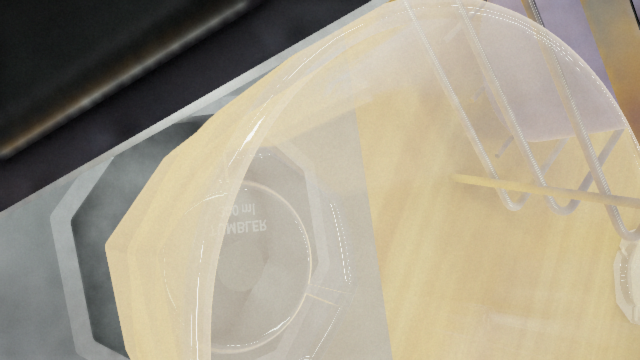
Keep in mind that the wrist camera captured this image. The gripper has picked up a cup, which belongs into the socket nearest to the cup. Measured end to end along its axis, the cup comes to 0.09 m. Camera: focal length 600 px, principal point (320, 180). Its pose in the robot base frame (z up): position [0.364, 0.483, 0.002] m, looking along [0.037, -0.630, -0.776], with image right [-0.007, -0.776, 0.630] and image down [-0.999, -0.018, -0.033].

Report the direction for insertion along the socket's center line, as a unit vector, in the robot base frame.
[0.00, 0.00, -1.00]
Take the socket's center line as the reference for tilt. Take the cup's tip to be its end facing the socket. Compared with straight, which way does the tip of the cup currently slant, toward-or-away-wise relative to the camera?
Away from the camera
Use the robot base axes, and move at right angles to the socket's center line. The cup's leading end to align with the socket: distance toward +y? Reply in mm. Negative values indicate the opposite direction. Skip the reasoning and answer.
2.8
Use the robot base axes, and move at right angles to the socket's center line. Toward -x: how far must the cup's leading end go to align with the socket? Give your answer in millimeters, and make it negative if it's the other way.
-5.1
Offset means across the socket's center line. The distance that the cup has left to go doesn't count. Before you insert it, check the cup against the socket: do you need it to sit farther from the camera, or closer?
Closer
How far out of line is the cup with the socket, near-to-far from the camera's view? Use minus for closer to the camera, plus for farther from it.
+3.6 mm
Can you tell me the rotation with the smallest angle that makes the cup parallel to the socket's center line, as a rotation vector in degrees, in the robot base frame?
[9, -1, 0]
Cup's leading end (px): (235, 265)
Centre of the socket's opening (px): (212, 244)
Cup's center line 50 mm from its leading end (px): (335, 281)
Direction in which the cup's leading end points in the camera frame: [-0.50, 0.06, 0.86]
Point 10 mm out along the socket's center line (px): (231, 246)
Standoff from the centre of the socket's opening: 7.4 mm
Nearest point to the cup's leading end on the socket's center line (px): (226, 246)
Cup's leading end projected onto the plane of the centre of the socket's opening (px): (221, 263)
